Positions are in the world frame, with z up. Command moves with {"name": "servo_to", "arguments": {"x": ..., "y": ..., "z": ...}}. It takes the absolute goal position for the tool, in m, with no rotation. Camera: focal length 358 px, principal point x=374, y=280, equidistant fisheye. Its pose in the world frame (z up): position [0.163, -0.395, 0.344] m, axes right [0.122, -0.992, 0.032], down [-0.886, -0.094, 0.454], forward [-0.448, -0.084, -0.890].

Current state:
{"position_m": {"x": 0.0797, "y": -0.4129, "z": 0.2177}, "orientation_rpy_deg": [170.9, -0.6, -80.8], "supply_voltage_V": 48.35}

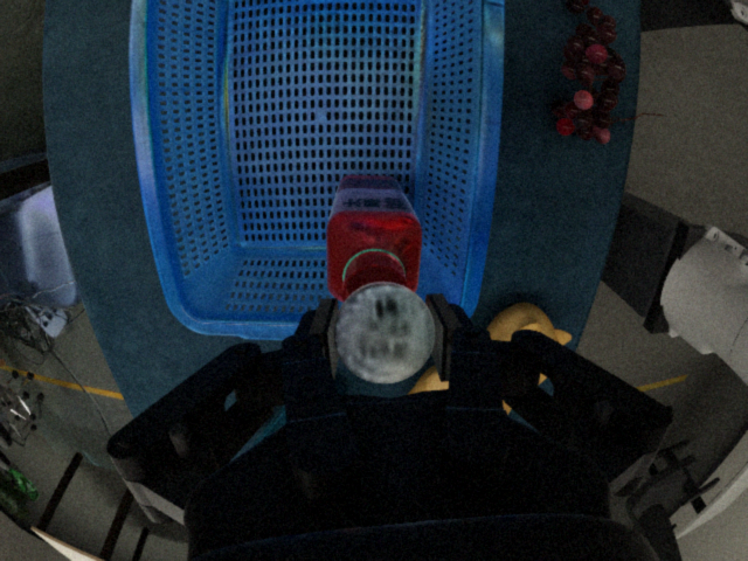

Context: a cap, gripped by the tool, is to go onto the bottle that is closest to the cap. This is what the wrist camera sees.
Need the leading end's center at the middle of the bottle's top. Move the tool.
{"name": "servo_to", "arguments": {"x": 0.0772, "y": -0.4112, "z": 0.1844}}

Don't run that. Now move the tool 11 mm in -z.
{"name": "servo_to", "arguments": {"x": 0.0797, "y": -0.4129, "z": 0.2067}}
